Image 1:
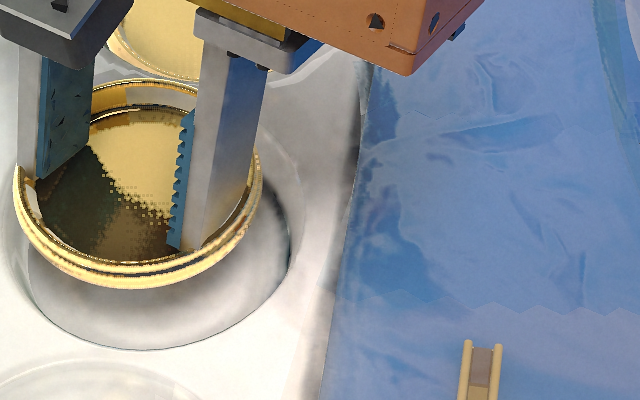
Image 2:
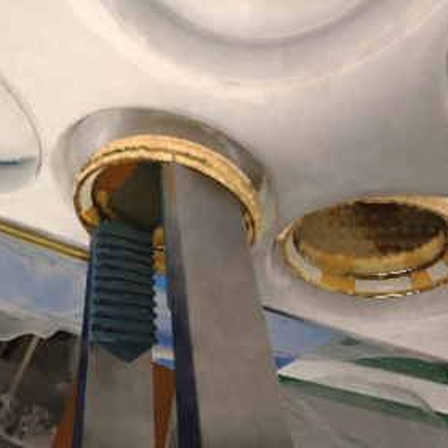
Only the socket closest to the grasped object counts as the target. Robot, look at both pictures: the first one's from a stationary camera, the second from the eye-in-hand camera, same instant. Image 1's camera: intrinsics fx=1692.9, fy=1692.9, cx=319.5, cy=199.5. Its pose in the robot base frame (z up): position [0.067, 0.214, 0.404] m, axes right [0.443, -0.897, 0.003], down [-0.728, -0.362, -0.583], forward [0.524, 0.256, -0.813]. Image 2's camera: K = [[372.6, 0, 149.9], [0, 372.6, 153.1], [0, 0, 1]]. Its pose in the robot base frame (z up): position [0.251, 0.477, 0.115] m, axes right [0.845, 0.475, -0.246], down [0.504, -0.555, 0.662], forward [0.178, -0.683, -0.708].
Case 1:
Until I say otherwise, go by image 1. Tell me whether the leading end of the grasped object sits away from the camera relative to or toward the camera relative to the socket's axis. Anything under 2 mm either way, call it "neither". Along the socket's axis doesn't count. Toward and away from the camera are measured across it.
away
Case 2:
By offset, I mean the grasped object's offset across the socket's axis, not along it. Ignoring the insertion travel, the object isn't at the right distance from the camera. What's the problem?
It's too far from the camera.
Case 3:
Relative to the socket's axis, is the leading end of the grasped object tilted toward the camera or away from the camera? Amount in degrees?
toward, 0.9°
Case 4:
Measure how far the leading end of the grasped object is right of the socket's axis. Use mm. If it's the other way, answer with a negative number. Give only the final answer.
-2.5
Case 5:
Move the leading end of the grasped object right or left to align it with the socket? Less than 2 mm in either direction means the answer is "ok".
right
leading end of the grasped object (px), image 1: [139, 192]
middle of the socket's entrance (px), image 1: [151, 213]
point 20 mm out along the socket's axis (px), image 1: [146, 169]
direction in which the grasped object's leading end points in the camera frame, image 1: [0.00, 0.60, 0.80]
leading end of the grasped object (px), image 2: [166, 201]
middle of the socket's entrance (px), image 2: [157, 197]
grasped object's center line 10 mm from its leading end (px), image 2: [161, 223]
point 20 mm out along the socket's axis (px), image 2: [143, 240]
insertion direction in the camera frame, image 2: [0.25, -0.66, 0.71]
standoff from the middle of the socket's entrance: 3.8 mm
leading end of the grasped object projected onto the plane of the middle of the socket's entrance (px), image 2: [169, 194]
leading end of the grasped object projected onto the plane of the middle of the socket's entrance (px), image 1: [140, 200]
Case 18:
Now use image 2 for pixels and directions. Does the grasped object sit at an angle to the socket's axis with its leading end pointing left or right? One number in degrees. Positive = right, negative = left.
-0.9
